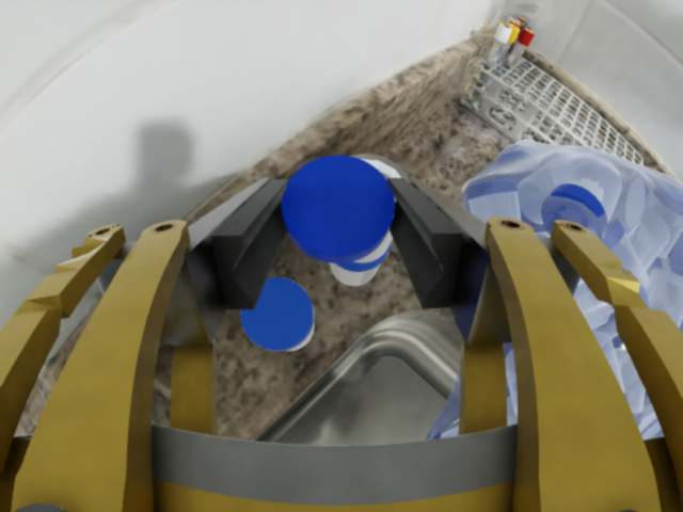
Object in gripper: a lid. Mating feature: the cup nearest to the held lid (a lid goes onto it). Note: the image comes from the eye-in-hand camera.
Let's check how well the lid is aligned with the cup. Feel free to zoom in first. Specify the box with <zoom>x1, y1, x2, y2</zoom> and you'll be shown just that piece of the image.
<zoom>240, 110, 460, 330</zoom>
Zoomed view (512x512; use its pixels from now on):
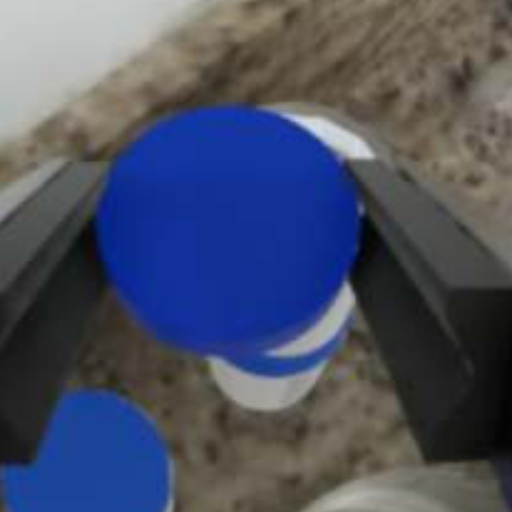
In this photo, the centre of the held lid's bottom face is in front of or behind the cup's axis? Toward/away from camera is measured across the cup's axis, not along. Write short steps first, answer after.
Lower end at x=228, y=237, cup at x=298, y=184
Gap along the axis ≈ 12.8 mm
Pushed straight on, it lands at x=228, y=269
Its miss has a component of 91.2 px toward the viewer
Scale that way ≈ 4.14 px/mm
Offset = 91.2 / 4.14 = 22.0 mm
Answer: In front
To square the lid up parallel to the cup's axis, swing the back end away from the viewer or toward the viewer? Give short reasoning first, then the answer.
If it were straight, the lid would be seen about 30° from end-on
It's seen about 25° from end-on
Its back end leans 30 - 25 = 5° toward the viewer, so its lower end points away from the viewer
Answer: Away
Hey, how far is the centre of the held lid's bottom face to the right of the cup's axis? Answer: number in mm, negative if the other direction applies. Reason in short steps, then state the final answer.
Lower end at x=228, y=237, cup at x=298, y=184
Gap along the axis ≈ 12.8 mm
Pushed straight on, it lands at x=228, y=269
Its miss has a component of 62.5 px to the left
Scale that way ≈ 4.86 px/mm
Offset = 62.5 / 4.86 = 12.9 mm
Answer: -12.9
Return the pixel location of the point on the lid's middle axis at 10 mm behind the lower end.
x=228, y=212
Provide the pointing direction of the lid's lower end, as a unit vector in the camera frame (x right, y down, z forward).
[-0.01, 0.29, 0.96]
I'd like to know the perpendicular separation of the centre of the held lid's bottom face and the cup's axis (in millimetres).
25.5 mm
